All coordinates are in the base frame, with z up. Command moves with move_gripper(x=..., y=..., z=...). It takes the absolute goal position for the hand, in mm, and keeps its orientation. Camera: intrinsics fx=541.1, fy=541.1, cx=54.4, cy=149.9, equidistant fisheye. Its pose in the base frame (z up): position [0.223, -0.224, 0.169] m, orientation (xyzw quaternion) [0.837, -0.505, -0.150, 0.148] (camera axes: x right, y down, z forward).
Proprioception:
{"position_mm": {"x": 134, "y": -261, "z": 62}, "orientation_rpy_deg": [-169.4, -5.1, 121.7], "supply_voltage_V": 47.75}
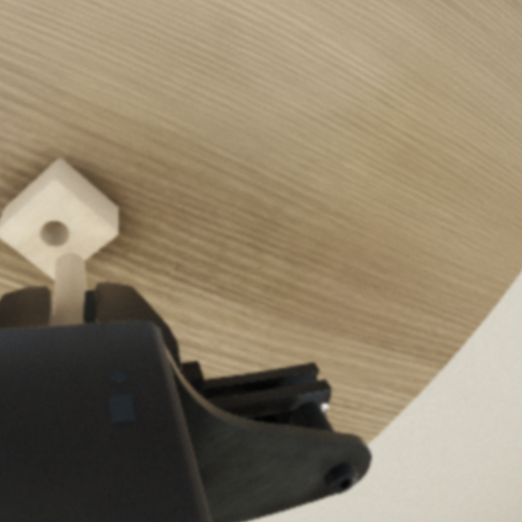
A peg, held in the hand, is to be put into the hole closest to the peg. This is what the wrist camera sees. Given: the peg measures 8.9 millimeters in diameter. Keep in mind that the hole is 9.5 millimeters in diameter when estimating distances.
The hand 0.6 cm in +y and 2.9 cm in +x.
move_gripper(x=163, y=-255, z=62)
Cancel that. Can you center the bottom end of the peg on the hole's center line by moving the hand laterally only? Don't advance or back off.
move_gripper(x=129, y=-256, z=62)
